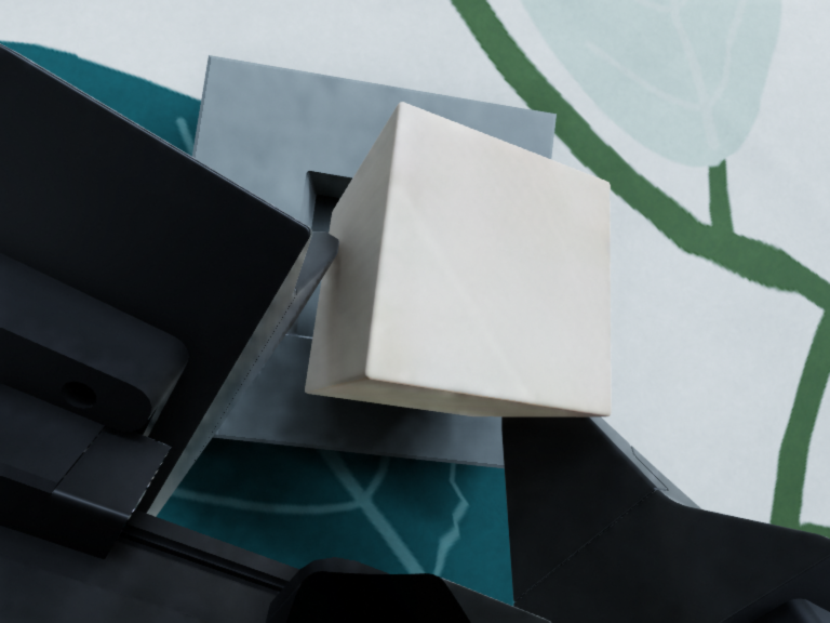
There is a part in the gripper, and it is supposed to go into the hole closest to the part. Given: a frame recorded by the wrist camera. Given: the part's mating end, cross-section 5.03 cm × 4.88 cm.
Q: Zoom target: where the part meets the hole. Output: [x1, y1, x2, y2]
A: [140, 123, 640, 623]
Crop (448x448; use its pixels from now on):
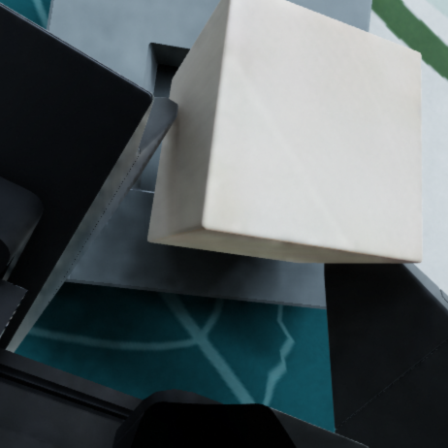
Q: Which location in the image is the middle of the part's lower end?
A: (237, 172)
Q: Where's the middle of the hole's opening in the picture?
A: (212, 126)
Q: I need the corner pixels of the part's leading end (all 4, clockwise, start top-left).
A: (171, 78), (309, 115), (300, 262), (145, 244)
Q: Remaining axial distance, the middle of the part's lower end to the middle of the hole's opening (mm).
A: Unclear when looking along the axis: roughly 9 to 24 mm. A side view would help.
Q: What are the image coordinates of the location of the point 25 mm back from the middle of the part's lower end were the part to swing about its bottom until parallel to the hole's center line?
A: (243, 168)
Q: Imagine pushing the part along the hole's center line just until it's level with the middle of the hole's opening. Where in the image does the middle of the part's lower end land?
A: (234, 174)
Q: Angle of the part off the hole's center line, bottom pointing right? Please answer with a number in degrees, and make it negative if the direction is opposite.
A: -18
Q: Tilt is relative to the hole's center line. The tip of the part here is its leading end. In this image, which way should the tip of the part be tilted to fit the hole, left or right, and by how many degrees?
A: Right, 18 degrees
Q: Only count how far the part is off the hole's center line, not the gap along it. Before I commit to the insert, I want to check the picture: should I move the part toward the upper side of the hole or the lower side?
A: Move it toward the upper side in the picture.
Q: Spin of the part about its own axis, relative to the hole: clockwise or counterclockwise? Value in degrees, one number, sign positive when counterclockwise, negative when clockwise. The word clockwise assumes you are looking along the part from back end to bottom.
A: -1
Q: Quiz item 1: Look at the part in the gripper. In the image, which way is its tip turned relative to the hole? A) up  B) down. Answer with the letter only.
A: B
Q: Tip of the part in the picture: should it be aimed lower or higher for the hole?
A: higher
